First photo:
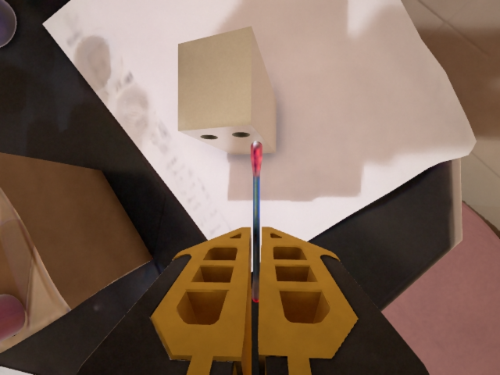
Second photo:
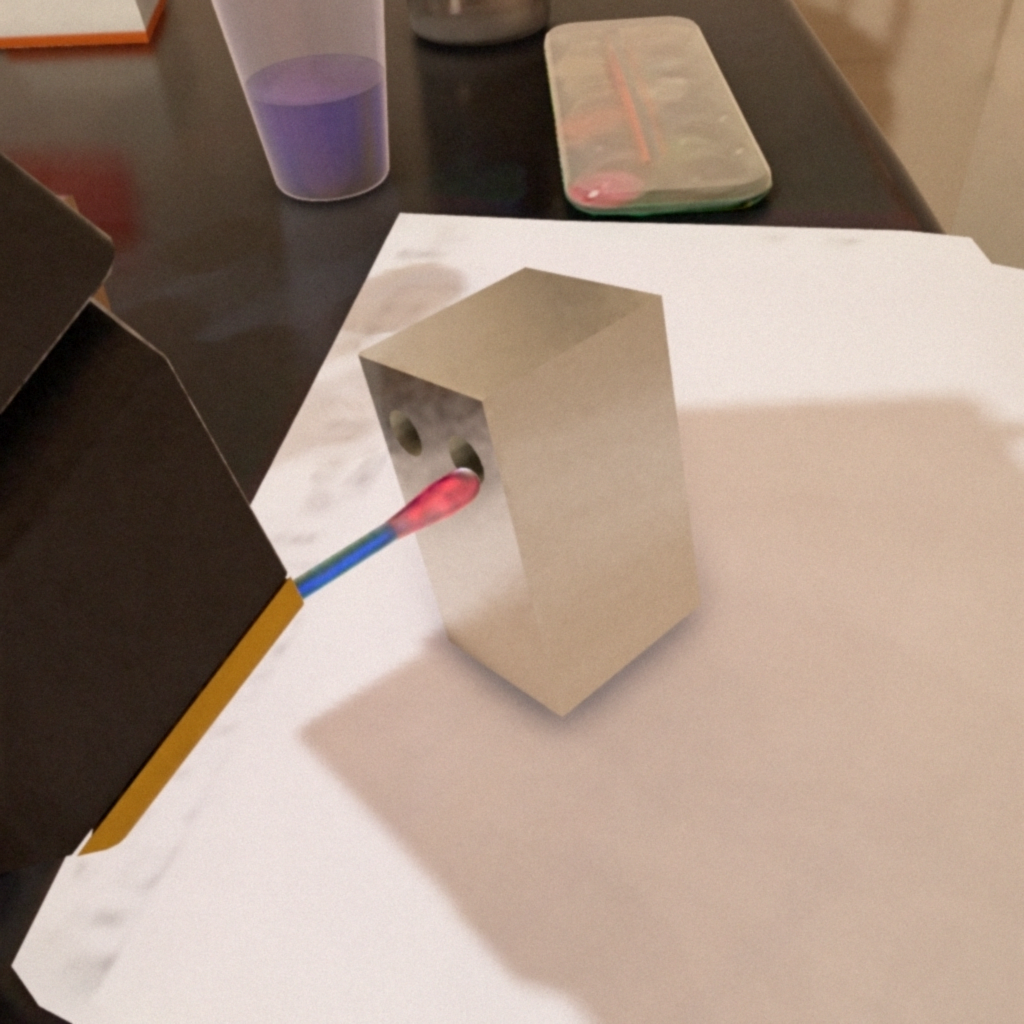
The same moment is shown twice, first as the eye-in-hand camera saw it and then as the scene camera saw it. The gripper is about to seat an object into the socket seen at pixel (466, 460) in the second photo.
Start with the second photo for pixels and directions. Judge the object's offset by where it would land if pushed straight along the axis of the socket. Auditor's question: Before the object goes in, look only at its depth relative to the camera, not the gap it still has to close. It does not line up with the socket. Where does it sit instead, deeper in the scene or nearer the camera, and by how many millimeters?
Nearer the camera, 8 mm

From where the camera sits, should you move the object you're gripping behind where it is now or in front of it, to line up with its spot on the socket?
Behind

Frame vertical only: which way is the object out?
Toward the bottom

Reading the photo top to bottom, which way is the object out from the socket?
Toward the bottom
